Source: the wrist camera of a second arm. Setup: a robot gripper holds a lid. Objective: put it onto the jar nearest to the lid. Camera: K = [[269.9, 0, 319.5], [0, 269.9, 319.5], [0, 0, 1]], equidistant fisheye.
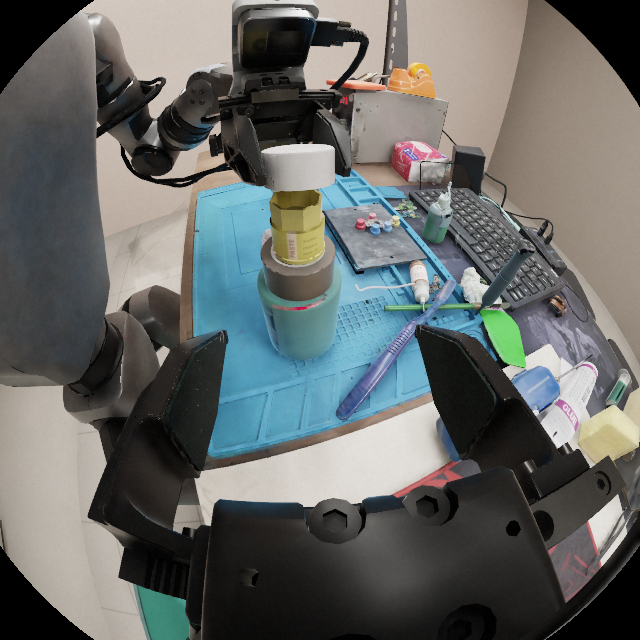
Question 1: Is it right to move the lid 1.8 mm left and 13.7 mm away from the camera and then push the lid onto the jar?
Not yet. Swing the lid's tail end 12° towards the camera, pivoting on its lower end. Then make that move, and guide it straight on.
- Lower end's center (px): [299, 181]
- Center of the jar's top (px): [296, 197]
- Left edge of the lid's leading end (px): [263, 184]
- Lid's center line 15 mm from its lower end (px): [297, 152]
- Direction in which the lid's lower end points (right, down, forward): [0.02, 0.73, 0.68]
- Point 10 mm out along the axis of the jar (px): [295, 181]
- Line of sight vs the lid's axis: 76°
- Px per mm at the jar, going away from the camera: 0.8
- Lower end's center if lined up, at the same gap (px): [295, 171]
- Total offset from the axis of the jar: 13.8 mm
